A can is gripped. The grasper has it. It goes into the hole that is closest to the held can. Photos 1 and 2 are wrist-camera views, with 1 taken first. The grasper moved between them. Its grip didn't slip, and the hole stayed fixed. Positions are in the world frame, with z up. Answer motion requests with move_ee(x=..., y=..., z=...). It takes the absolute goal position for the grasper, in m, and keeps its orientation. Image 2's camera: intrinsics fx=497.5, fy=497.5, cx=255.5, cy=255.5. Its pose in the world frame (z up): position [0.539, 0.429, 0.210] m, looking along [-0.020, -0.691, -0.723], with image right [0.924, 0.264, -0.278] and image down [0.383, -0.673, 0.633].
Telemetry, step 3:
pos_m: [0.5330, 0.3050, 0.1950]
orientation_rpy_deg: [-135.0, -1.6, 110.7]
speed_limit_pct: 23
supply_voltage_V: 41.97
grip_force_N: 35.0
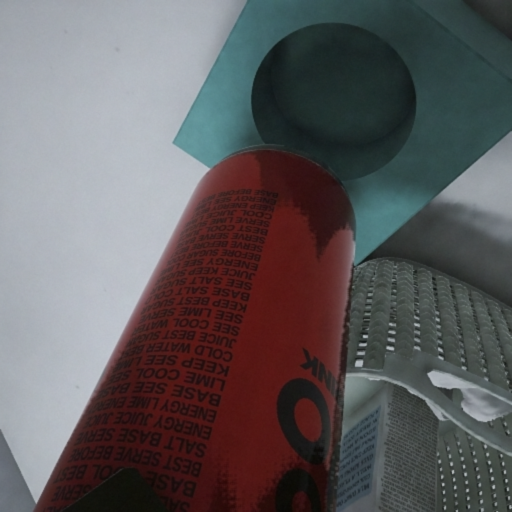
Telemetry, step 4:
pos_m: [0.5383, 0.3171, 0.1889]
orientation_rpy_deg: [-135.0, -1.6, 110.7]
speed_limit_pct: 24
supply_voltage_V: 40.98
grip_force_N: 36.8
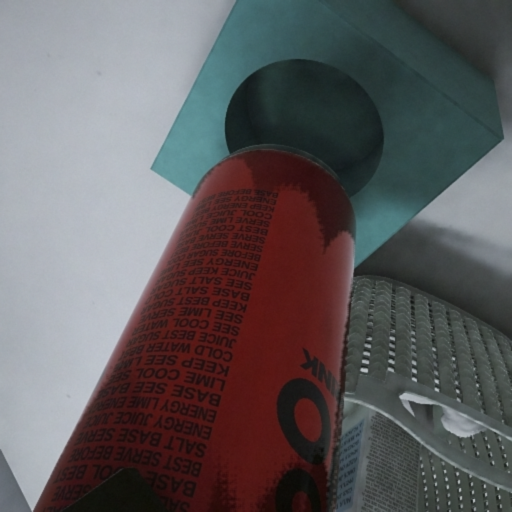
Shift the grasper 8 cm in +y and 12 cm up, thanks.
move_ee(x=0.5383, y=0.3971, z=0.3089)

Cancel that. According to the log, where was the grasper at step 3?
[0.5330, 0.3050, 0.1950]
